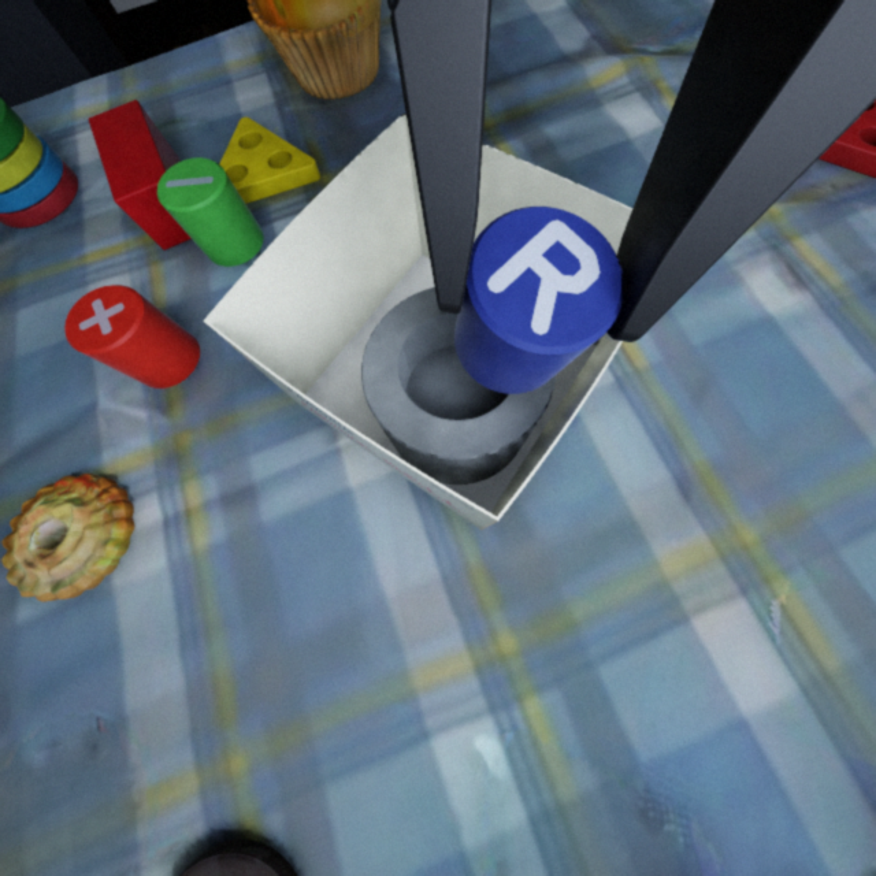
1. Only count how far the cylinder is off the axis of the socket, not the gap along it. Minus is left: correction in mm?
-13 mm
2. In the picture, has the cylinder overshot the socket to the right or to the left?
It has overshot to the right.
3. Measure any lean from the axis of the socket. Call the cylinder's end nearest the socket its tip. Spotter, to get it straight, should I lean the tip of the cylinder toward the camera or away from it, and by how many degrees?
Toward the camera, 8°
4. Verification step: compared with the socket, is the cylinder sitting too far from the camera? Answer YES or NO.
YES
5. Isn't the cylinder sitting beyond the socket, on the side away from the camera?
Yes
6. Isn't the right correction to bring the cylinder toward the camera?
Yes
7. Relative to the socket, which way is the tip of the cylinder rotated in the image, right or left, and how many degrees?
Left, 7 degrees
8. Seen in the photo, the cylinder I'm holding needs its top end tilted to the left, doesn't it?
Yes
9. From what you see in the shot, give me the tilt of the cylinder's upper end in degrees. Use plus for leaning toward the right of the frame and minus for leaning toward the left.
7°
